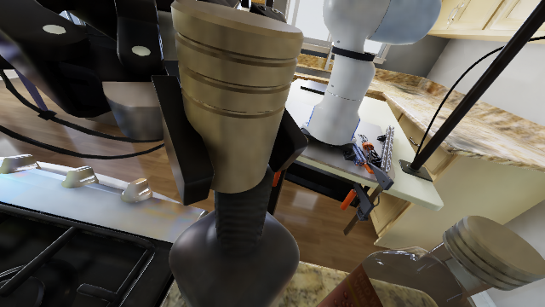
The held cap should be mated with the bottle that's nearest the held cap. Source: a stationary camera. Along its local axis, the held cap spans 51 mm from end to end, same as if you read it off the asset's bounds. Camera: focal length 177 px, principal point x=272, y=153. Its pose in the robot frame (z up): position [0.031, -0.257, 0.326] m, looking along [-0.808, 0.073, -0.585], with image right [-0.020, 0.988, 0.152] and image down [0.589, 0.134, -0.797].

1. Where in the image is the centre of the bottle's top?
x=244, y=165

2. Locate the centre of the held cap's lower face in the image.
x=231, y=164

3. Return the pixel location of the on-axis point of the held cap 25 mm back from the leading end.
x=235, y=111

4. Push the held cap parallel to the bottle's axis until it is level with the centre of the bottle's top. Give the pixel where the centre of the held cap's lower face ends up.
x=231, y=171

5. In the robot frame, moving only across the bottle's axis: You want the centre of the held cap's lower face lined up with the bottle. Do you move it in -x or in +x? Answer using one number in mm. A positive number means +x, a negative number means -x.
-5

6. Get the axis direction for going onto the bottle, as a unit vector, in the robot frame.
[0.00, 0.00, -1.00]

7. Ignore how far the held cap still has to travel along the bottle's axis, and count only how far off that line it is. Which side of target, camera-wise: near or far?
Near.

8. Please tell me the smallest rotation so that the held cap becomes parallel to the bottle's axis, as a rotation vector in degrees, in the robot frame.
[3, -5, 0]

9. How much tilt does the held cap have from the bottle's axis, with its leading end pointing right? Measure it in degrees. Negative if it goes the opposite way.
-3
